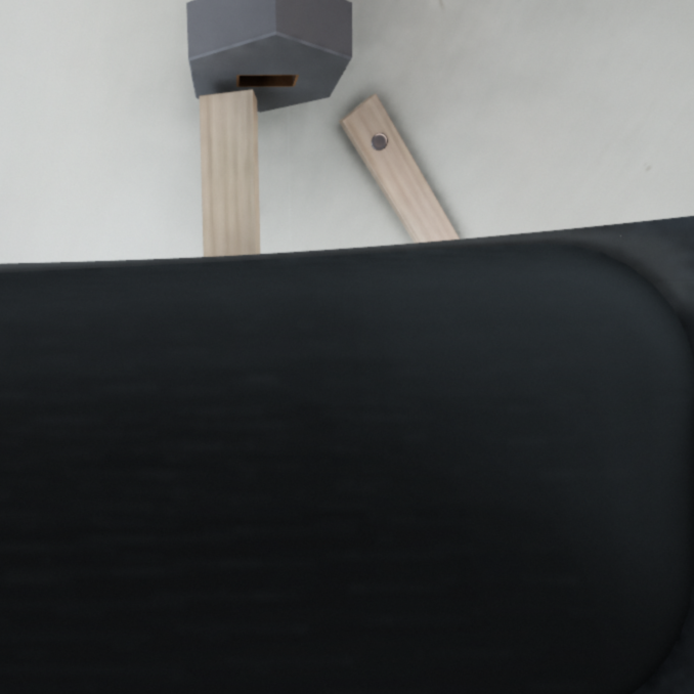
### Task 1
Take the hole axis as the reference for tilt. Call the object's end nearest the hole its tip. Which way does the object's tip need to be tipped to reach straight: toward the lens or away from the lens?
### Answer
Toward the lens, by 3°.
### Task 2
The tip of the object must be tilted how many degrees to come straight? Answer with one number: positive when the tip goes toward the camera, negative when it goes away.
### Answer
+3°
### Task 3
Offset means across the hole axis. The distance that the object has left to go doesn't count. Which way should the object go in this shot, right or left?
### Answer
It should go right.
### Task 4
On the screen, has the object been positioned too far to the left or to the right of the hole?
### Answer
It has been positioned too far to the left.
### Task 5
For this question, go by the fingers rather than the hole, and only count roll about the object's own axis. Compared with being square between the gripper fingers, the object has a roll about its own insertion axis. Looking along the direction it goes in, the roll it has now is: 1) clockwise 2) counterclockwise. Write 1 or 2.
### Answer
2
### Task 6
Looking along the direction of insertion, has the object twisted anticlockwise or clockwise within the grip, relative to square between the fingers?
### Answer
anticlockwise
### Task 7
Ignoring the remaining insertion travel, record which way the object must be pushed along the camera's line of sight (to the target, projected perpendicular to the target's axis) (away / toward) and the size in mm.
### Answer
Away, 4.3 mm
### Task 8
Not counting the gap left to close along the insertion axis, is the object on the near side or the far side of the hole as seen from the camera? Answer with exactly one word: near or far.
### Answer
near
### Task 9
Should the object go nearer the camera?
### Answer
No
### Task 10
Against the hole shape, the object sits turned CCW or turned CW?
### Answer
CCW
